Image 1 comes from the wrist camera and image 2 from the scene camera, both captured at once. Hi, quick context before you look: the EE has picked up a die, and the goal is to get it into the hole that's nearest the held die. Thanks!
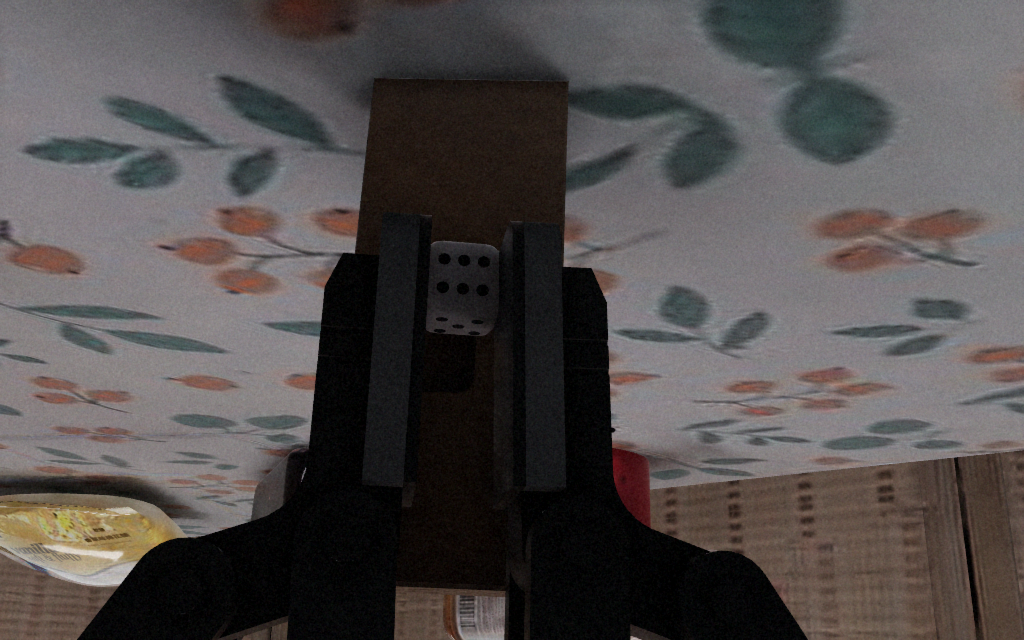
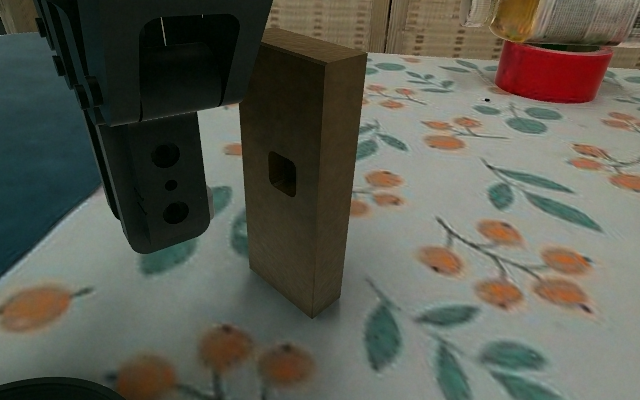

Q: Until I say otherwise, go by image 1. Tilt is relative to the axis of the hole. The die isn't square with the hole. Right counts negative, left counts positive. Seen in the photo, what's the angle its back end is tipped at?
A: -9°
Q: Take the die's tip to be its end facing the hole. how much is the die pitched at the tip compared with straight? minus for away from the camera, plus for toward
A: -3°
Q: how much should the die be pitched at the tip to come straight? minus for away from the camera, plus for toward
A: +3°
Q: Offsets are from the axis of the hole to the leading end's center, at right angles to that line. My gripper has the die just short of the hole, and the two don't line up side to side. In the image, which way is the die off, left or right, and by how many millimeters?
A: Right, 5.9 mm
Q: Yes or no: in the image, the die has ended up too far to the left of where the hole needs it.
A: No
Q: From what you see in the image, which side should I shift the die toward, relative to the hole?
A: The left
